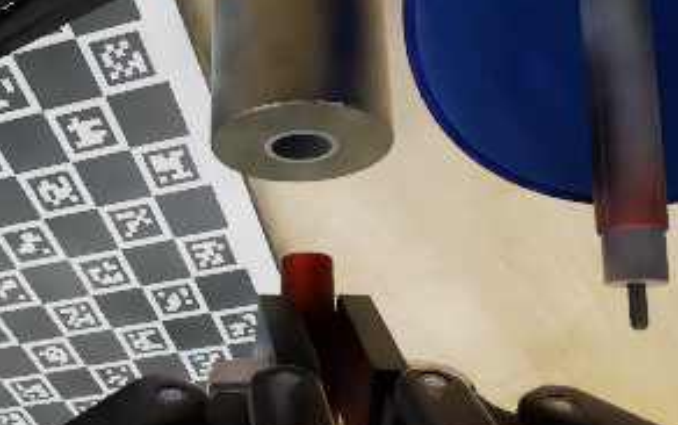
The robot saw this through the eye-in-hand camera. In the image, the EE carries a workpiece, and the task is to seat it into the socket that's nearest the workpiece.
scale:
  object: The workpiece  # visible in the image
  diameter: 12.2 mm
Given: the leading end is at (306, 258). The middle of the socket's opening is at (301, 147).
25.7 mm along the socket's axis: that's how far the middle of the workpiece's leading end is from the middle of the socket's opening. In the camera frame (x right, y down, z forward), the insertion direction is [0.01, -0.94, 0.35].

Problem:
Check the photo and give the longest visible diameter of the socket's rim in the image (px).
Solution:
61

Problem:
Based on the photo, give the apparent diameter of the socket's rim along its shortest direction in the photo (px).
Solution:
26

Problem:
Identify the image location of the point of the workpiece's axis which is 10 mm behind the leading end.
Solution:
(307, 301)

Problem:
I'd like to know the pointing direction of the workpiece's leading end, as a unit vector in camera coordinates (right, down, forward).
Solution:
[0.01, -0.94, 0.33]

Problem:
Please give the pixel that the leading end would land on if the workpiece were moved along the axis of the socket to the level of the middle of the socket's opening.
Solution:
(303, 155)

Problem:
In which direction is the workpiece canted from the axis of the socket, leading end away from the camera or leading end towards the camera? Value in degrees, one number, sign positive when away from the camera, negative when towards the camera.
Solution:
-1

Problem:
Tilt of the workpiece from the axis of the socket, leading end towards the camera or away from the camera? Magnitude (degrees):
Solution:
1° towards

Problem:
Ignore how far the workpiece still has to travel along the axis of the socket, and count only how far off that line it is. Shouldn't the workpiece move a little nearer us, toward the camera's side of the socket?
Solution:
Yes
